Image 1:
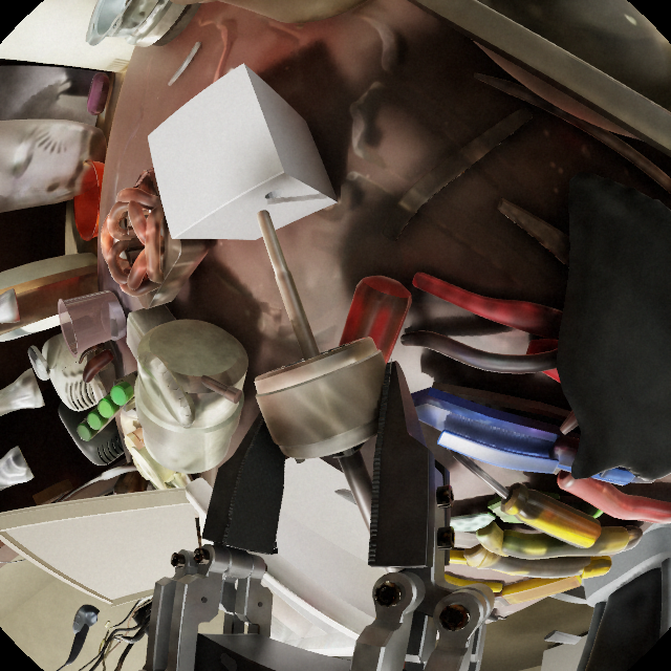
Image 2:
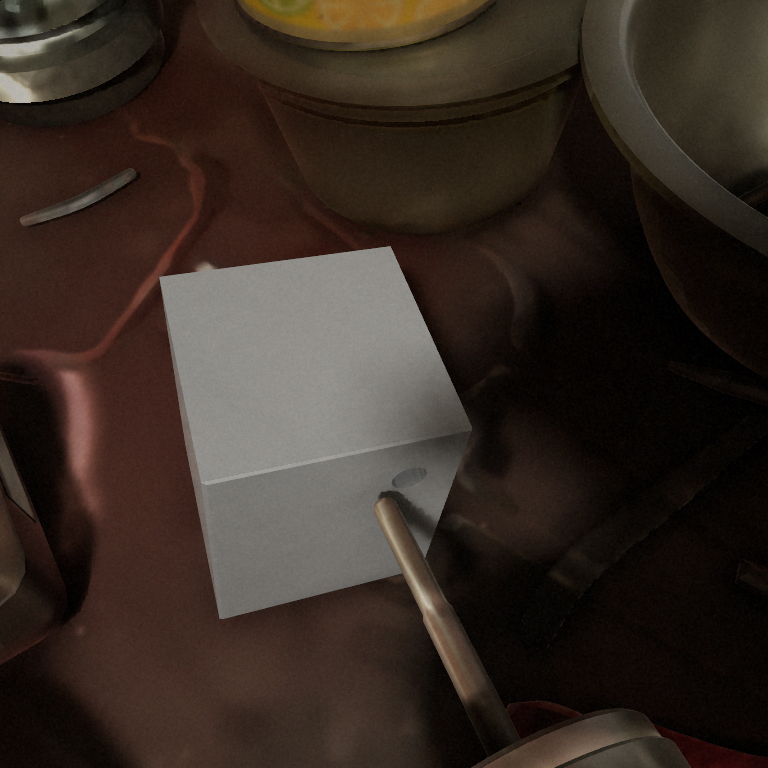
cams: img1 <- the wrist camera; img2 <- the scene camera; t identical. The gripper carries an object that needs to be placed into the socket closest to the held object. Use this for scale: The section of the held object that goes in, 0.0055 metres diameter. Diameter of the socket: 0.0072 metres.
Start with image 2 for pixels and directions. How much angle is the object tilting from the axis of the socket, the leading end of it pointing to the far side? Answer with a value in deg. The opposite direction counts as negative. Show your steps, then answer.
If it were straight, the object would be seen about 65° from end-on
It's seen about 56° from end-on
Its tail end leans 65 - 56 = 9° to the near side, so its leading end points to the far side
=> 9
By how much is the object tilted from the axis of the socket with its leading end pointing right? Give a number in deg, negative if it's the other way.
-6
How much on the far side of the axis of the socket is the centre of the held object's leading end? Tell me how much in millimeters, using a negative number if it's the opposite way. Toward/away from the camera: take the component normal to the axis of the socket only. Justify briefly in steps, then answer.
Image 2: leading end at (383, 503), socket at (409, 477)
Image 1: leading end at (262, 212), socket at (274, 194)
Let g be the gap along the axis, d the offset away from image 2's camera, and s the offset to the right in image 2
s ≈ -6.5 mm
In image 2 it looks 2.8 mm out along the axis: 0.89 g + 0.45 d + 0.01 s = 2.8
In image 1 it looks -6.4 mm across the axis (right is positive): 0.62 d + 0.78 s = -6.4
Solving: g = 4.3 mm, d = -2.1 mm
=> -2.1
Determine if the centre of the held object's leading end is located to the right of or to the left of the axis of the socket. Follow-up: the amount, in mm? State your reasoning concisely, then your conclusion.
Leading end at (383, 503), socket at (409, 477)
Gap along the axis ≈ 4.3 mm
Pushed straight in, it lands at (376, 484)
Its miss has a component of 33.2 px left
Scale that way ≈ 5.12 px/mm
Offset = 33.2 / 5.12 = 6.5 mm
=> Left, 6.5 mm
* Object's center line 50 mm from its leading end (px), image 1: (308, 345)
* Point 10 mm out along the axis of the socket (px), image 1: (283, 219)
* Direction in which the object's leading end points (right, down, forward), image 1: [-0.34, -0.94, 0.02]
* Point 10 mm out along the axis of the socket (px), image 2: (426, 522)
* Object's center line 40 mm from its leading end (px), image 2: (478, 695)
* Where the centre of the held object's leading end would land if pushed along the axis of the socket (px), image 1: (258, 202)
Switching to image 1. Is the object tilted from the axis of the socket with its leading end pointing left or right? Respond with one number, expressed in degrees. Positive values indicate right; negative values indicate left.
1
